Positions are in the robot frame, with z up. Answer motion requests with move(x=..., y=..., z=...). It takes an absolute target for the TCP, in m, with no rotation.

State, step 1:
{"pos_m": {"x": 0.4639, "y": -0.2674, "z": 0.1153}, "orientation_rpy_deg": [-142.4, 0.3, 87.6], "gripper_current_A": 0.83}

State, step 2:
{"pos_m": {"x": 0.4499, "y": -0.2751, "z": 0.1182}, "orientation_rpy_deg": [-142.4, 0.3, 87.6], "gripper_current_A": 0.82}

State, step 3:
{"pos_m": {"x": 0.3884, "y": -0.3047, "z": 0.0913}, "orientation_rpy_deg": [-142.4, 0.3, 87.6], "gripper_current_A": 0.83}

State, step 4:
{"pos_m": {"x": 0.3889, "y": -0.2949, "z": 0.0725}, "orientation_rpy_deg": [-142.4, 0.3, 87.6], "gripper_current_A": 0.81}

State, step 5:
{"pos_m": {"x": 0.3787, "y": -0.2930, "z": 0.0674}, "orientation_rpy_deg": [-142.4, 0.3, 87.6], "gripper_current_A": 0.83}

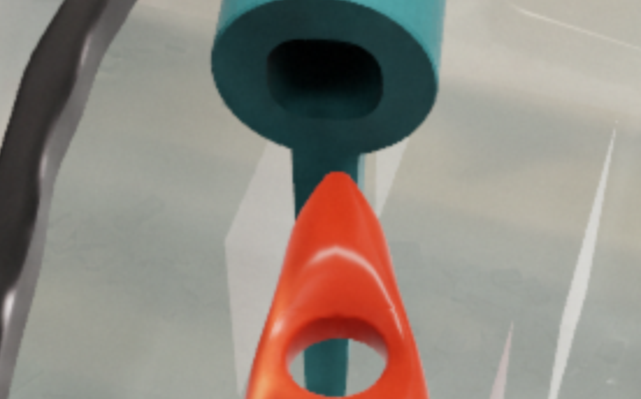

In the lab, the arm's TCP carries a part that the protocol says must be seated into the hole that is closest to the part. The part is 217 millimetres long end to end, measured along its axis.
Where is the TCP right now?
{"x": 0.3787, "y": -0.2930, "z": 0.0674}

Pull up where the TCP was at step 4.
{"x": 0.3889, "y": -0.2949, "z": 0.0725}

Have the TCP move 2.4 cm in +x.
move(x=0.4027, y=-0.2930, z=0.0674)
